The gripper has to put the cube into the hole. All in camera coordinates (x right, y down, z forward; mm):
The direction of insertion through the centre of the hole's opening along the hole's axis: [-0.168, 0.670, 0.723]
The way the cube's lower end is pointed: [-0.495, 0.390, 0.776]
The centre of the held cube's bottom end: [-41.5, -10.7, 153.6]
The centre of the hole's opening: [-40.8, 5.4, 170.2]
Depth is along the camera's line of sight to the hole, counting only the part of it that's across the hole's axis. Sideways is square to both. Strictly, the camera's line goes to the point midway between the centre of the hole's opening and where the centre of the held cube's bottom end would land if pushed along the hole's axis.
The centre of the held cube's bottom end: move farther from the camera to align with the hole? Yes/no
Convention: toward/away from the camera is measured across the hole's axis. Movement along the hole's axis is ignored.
No
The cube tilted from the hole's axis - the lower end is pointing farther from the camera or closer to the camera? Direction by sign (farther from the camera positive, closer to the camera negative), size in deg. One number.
18
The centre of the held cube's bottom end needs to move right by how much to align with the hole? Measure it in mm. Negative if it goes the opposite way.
4
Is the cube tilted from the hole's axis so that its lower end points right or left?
Left
